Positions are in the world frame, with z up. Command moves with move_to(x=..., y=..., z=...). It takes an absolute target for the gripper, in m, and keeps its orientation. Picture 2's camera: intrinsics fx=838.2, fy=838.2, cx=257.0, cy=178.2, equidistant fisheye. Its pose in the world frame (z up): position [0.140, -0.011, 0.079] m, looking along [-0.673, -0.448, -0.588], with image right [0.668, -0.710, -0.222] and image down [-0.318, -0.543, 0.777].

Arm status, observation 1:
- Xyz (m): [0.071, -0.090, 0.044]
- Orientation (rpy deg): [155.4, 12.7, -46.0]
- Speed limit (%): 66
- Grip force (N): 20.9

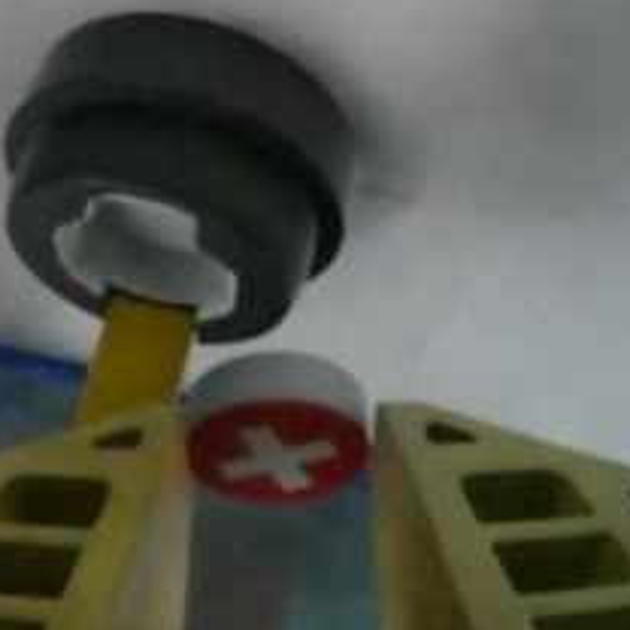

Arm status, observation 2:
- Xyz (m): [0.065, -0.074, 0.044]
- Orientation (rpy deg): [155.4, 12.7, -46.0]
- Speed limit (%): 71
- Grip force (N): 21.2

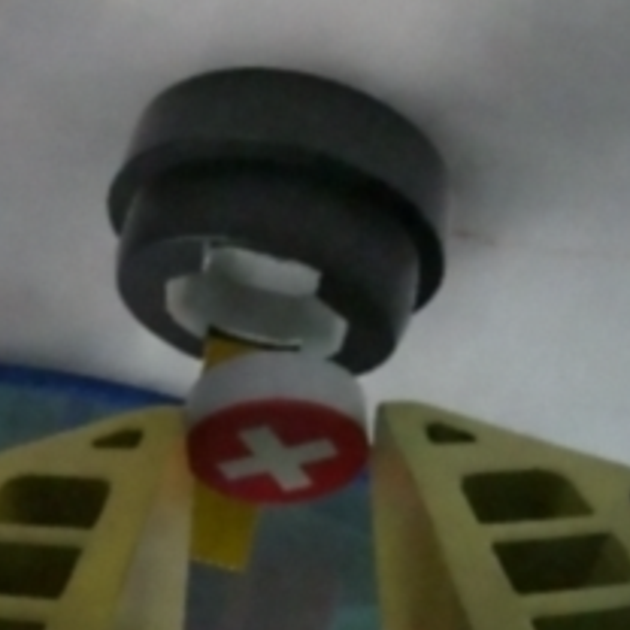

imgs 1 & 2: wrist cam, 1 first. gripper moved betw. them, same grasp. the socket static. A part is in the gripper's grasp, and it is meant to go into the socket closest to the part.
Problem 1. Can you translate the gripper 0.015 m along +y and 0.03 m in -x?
move_to(x=0.035, y=-0.059, z=0.044)

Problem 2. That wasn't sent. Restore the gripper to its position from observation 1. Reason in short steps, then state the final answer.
Now at [0.065, -0.074, 0.044]
Move by [0.006, -0.016, 0.000]
x: 0.065 + 0.006 = 0.071
y: -0.074 - 0.016 = -0.090
z: 0.044 + 0.000 = 0.044
Answer: move_to(x=0.071, y=-0.090, z=0.044)
